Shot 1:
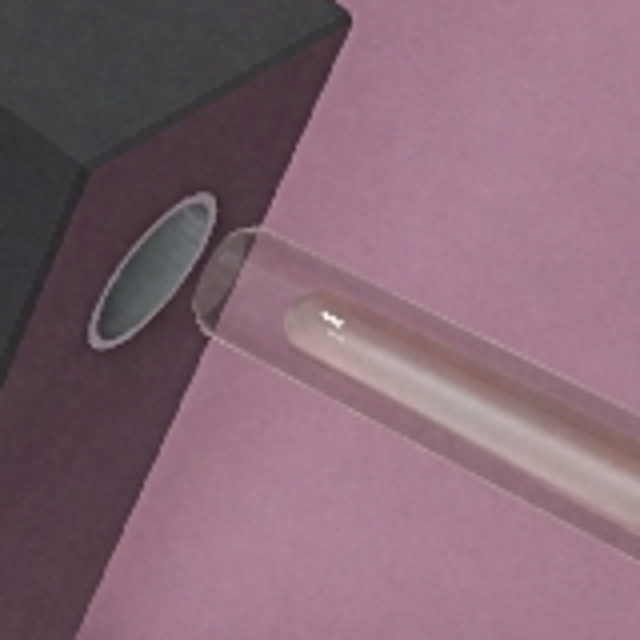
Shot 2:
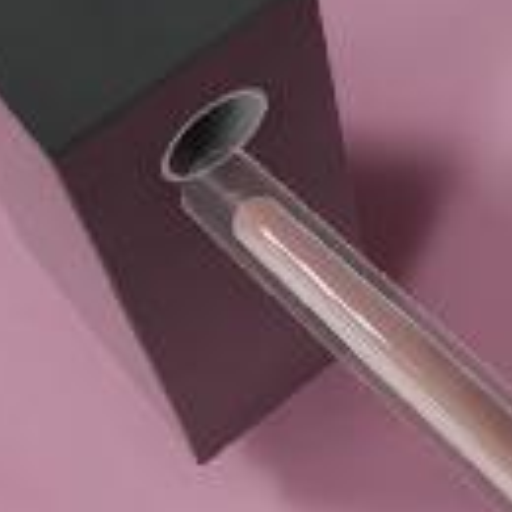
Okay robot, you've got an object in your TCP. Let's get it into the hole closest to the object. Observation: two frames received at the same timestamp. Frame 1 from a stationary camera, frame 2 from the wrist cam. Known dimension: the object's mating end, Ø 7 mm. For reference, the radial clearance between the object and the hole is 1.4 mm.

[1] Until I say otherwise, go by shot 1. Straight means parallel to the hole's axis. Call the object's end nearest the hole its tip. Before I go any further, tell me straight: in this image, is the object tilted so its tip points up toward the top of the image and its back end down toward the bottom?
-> No

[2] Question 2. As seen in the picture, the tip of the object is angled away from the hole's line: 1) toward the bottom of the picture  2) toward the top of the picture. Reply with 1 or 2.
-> 1

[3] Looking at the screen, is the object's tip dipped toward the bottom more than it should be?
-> Yes

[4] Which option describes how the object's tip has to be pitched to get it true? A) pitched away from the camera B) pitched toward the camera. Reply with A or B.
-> B

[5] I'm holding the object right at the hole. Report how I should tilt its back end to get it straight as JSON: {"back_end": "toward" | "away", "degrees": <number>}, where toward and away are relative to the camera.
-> {"back_end": "away", "degrees": 1.8}

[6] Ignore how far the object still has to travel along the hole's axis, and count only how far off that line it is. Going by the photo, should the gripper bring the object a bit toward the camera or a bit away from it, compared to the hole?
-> A bit away from the camera, 6.4 mm.

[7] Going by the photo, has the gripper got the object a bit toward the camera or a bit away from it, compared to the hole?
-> A bit toward the camera, 6.4 mm.

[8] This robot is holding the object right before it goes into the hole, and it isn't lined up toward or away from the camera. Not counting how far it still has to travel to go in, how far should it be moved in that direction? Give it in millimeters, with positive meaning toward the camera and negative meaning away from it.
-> -6.4 mm

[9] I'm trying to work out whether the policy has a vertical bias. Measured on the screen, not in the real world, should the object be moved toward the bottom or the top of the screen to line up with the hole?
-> Bottom
